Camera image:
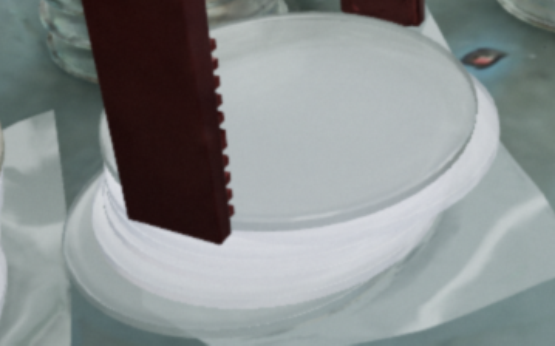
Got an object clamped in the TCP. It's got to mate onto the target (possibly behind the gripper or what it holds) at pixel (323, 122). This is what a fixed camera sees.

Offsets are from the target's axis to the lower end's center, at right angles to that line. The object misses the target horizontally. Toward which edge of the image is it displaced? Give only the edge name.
left

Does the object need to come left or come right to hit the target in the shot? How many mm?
Right, 7.4 mm

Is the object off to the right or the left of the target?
It's off to the left.

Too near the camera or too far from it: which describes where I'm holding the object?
Too near the camera.

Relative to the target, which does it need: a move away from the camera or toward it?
away

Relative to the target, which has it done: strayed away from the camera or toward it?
toward
